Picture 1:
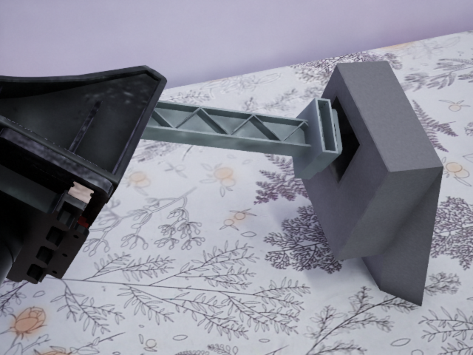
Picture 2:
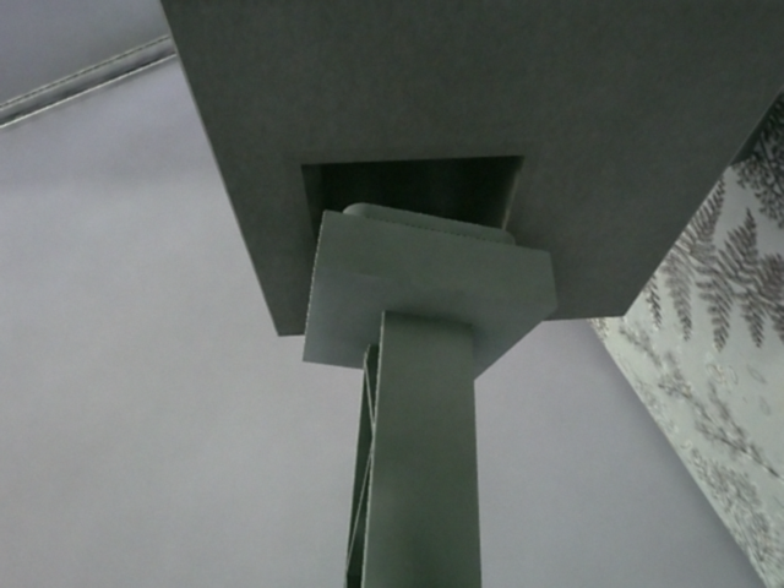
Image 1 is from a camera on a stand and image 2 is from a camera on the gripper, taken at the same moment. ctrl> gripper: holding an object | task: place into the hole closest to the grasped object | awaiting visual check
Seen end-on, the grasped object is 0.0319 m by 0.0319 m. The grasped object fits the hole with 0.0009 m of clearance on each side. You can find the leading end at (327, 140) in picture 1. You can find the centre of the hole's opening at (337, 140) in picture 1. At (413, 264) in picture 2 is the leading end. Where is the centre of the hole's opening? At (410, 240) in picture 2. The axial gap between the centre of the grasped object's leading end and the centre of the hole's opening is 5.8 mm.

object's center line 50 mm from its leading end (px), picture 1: (242, 130)
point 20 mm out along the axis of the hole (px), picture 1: (303, 143)
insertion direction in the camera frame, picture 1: [0.92, -0.09, 0.38]
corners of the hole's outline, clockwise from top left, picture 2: (300, 164), (525, 155), (487, 294), (326, 302)
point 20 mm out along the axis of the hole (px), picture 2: (423, 334)
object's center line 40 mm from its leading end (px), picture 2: (402, 528)
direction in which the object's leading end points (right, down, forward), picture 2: [0.06, -0.86, 0.51]
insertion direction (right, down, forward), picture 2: [-0.07, -0.78, 0.62]
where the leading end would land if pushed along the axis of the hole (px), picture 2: (409, 240)
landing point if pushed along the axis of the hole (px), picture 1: (337, 140)
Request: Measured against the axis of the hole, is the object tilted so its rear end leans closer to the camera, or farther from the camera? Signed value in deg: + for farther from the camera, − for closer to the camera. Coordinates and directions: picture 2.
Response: 6.9
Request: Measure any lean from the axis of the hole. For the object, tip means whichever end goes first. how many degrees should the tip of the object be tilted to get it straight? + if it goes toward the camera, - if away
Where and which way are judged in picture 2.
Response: -6.9°
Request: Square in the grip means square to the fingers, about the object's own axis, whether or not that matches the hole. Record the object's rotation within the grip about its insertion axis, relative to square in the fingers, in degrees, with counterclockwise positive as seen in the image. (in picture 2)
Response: -2.0°
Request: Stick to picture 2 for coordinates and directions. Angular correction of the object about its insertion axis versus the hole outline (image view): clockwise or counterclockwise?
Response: counterclockwise
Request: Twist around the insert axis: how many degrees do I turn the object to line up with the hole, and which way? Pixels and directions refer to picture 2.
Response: 12.5°, counterclockwise
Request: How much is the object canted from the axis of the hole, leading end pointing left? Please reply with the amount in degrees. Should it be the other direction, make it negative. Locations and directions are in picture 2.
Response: -8.2
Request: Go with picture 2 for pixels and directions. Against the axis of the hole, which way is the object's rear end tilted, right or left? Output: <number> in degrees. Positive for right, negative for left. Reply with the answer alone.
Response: -8.2
